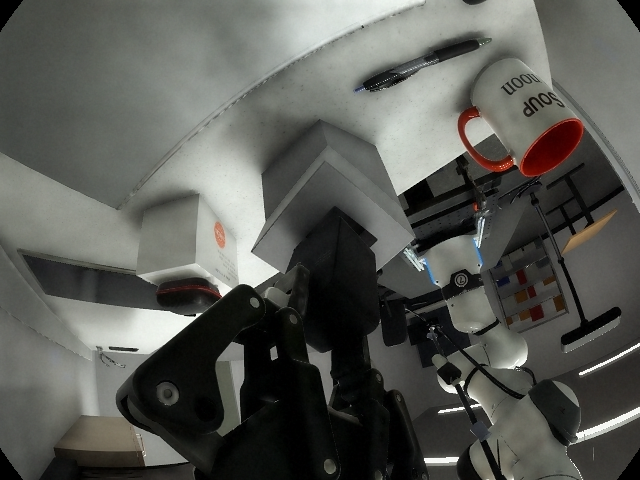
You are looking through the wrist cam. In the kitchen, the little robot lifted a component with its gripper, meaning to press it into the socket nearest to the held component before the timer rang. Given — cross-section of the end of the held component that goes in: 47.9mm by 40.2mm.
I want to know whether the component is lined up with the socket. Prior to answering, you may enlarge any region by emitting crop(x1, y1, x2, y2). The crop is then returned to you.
crop(240, 160, 460, 380)
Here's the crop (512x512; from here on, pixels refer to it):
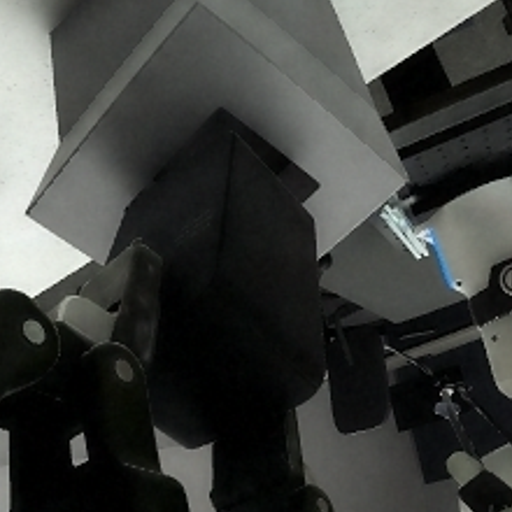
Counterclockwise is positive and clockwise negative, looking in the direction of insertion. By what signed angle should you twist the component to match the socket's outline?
+9°
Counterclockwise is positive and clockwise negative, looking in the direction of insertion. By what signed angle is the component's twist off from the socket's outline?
-9°
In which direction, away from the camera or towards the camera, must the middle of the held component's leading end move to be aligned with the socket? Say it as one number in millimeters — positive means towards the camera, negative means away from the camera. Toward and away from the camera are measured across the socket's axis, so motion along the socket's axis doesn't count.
0
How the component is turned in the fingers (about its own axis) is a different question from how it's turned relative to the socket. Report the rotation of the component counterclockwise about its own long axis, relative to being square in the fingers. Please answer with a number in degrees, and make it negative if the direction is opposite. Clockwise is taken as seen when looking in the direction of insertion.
-1
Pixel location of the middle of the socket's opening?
[220, 198]
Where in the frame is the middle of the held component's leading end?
[219, 206]
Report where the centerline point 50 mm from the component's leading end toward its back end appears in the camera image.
[204, 313]
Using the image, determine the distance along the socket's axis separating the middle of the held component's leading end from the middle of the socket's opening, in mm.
5 mm
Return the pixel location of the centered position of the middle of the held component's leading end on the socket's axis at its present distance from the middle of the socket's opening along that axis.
[220, 206]
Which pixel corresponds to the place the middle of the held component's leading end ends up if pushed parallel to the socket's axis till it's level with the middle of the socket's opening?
[219, 199]
